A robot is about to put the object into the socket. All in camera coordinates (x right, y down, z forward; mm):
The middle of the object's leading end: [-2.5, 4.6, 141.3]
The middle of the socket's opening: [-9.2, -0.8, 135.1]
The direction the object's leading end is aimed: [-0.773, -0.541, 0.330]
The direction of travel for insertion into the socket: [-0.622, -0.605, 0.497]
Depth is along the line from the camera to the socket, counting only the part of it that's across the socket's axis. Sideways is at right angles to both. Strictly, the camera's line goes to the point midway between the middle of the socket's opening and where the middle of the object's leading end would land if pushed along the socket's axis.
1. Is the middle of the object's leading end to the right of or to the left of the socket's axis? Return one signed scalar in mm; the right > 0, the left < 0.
1
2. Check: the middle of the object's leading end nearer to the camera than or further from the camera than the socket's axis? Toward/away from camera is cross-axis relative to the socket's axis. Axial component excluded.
Further
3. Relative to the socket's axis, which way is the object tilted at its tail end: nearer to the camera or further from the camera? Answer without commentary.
Further
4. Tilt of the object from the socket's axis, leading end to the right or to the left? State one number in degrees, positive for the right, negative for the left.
-9
